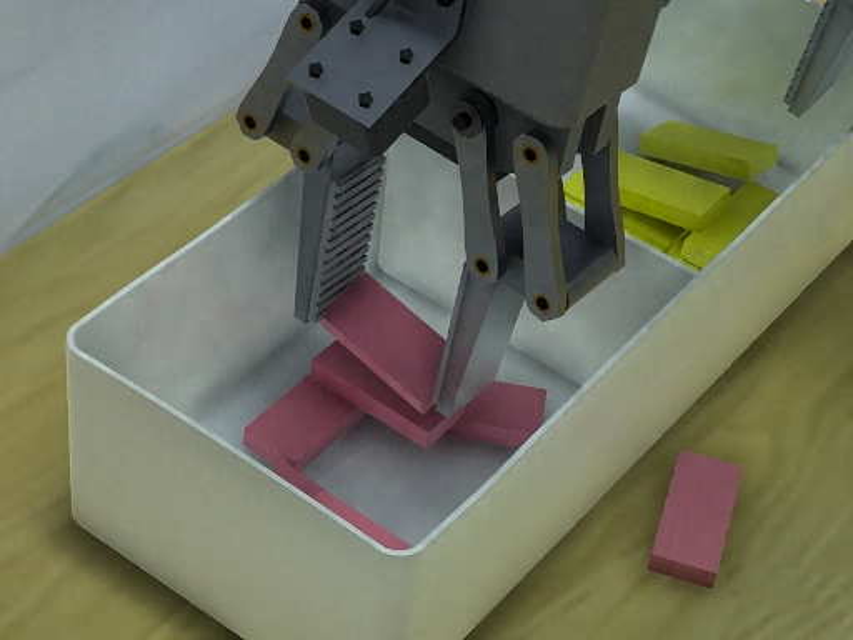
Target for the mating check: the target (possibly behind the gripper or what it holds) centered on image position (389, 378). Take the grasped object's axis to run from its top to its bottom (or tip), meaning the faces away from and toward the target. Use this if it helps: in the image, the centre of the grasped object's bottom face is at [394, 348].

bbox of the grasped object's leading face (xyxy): [319, 284, 471, 415]
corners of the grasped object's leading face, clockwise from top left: [319, 324], [367, 284], [471, 372], [422, 415]
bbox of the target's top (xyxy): [310, 325, 468, 433]
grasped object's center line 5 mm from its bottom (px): [393, 339]
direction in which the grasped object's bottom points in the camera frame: [0.08, 0.52, 0.85]
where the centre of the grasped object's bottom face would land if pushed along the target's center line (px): [390, 379]
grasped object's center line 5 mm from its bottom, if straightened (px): [396, 336]
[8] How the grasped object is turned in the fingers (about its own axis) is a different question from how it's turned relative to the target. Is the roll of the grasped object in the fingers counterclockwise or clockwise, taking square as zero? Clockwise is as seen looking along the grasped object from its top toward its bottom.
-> clockwise
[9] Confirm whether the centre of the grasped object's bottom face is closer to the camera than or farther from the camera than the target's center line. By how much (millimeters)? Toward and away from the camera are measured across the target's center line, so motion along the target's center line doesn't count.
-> closer, 0.2 mm
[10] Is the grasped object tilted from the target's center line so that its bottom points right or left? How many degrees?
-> right, 9°
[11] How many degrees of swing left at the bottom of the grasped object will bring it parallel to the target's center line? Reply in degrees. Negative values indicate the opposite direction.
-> 9
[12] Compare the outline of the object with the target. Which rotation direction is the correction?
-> Counterclockwise
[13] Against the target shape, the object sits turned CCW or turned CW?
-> CW
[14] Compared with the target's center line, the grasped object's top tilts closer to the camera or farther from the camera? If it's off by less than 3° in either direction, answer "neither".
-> closer
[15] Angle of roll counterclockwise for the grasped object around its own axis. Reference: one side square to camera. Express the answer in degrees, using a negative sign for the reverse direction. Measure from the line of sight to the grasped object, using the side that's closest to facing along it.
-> 35
